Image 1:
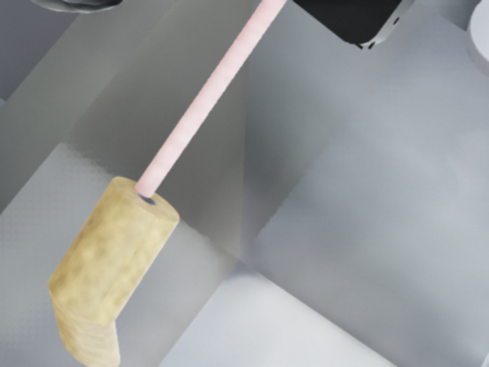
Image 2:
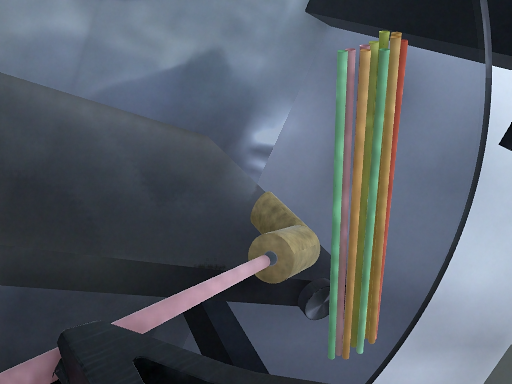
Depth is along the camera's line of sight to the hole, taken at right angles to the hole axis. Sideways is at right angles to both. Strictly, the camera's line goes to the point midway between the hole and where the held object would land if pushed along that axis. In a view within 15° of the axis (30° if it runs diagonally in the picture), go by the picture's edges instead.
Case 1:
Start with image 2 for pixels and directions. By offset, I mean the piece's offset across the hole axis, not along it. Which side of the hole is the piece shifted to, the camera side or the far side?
The far side, 3.2 mm.
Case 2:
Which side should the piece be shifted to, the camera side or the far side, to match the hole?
The camera side, 3.2 mm.
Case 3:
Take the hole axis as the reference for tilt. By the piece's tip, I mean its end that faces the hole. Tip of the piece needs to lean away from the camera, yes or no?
No
